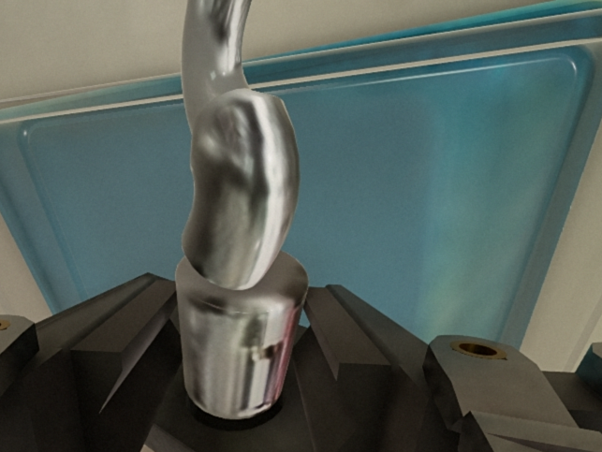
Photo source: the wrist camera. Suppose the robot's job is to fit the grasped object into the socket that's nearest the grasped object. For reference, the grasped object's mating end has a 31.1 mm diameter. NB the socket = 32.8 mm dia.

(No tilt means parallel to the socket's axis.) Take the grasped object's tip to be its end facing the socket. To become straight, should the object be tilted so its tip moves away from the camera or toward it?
It should be tilted so its tip moves toward the camera.
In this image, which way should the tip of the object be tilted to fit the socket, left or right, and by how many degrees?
Right, 7 degrees
